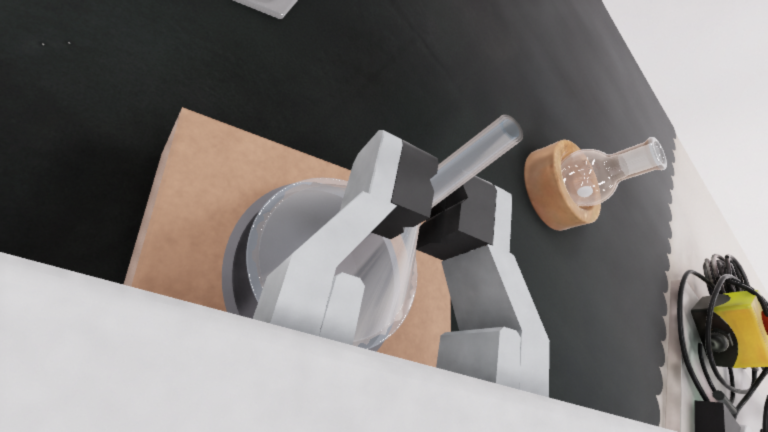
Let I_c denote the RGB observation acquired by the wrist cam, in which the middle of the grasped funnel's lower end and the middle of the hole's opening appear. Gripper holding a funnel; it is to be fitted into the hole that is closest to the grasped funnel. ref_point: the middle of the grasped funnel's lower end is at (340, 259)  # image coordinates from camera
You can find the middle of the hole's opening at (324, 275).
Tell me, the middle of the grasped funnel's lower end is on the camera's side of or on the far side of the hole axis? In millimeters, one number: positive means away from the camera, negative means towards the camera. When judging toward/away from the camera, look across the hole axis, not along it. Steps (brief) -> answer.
Leading end at (340, 259), hole at (324, 275)
Gap along the axis ≈ 17.7 mm
Pushed straight in, it lands at (316, 266)
Its miss has a component of 4.4 px towards the camera
Scale that way ≈ 2.25 px/mm
Offset = 4.4 / 2.25 = 2.0 mm
Answer: -2.0
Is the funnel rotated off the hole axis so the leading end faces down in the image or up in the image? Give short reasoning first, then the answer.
Leading end at (340, 259)
50 mm back along its center line: (413, 202)
If it were straight, that would be at (438, 226)
The difference has a component of 30.0 px up in the image
At about 3.85 px/mm, that's 30.0 / 3.85 = 7.8 mm
Its rear end leans asin(7.8 / 50) = 9° that way, so its leading end points down in the image
Answer: Down
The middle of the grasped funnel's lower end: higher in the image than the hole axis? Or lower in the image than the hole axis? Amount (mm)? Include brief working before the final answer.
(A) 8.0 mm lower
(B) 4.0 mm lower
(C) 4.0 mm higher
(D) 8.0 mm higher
Leading end at (340, 259), hole at (324, 275)
Gap along the axis ≈ 17.7 mm
Pushed straight in, it lands at (316, 266)
Its miss has a component of 10.1 px up in the image
Scale that way ≈ 2.54 px/mm
Offset = 10.1 / 2.54 = 4.0 mm
Answer: C
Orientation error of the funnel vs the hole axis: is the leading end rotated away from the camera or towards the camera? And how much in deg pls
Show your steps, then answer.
Leading end at (340, 259)
50 mm back along its center line: (413, 202)
If it were straight, that would be at (438, 226)
The difference has a component of 13.3 px towards the camera
At about 2.67 px/mm, that's 13.3 / 2.67 = 5.0 mm
Its rear end leans asin(5.0 / 50) = 6° that way, so its leading end points away from the camera
Answer: 6° away
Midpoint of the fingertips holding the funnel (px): (433, 167)
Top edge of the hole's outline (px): (299, 190)
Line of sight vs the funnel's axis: 28°
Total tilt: 11°
